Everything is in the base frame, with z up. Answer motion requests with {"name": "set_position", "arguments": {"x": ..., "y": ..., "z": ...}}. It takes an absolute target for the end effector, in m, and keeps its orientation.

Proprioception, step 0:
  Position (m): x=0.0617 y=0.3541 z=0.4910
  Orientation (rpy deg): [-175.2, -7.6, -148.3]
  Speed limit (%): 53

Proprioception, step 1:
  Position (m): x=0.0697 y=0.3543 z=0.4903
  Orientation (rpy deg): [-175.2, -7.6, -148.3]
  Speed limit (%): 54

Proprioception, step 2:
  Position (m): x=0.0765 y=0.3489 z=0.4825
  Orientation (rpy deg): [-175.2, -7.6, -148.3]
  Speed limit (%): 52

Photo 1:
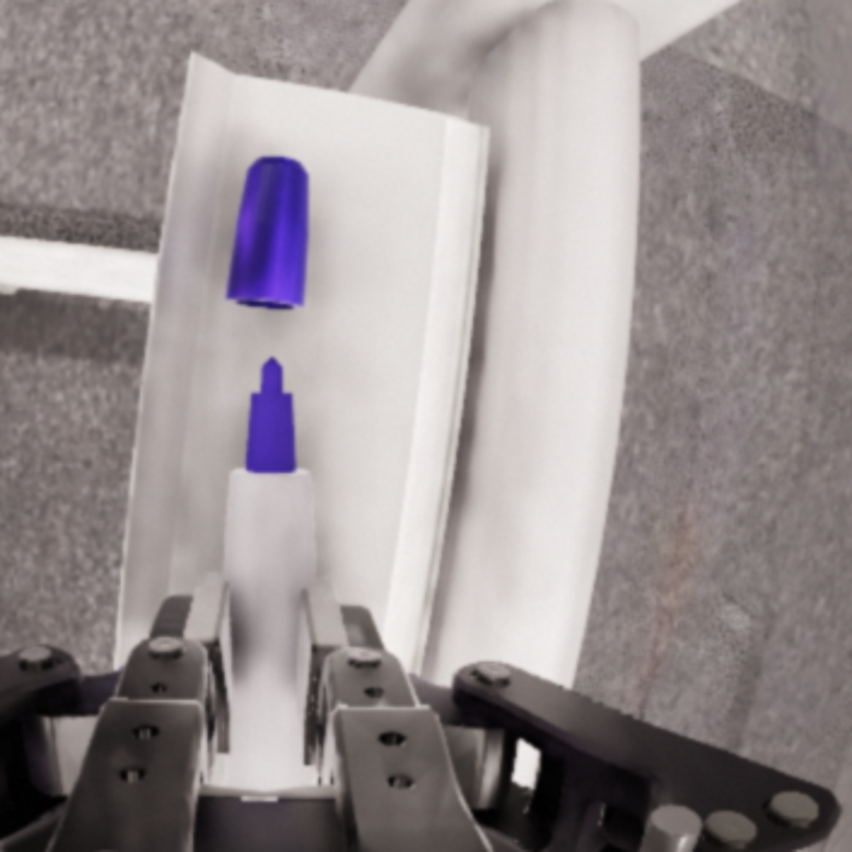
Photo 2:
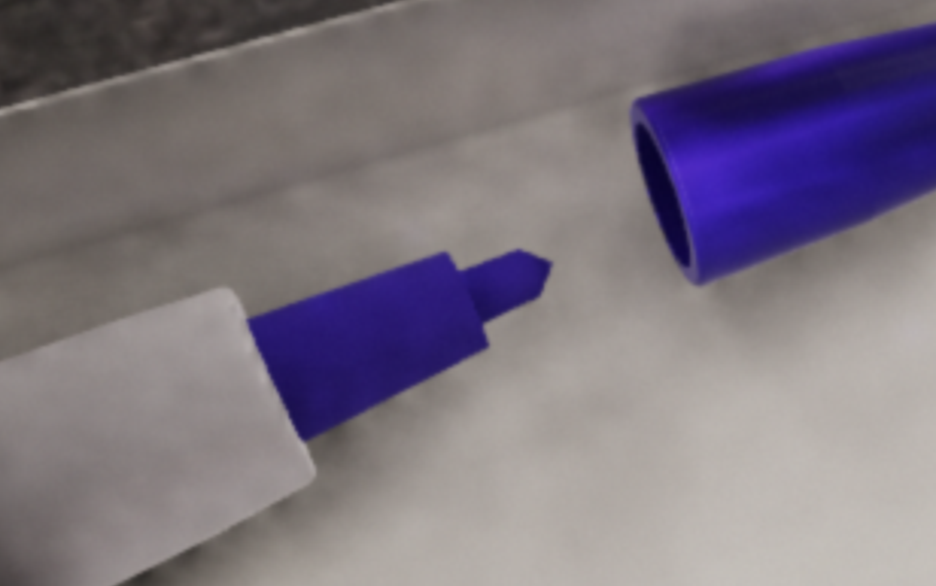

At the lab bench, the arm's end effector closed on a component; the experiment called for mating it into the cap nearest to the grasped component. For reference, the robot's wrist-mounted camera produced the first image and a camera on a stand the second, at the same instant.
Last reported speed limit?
52%
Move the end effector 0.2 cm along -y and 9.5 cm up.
{"name": "set_position", "arguments": {"x": 0.0765, "y": 0.3469, "z": 0.5775}}
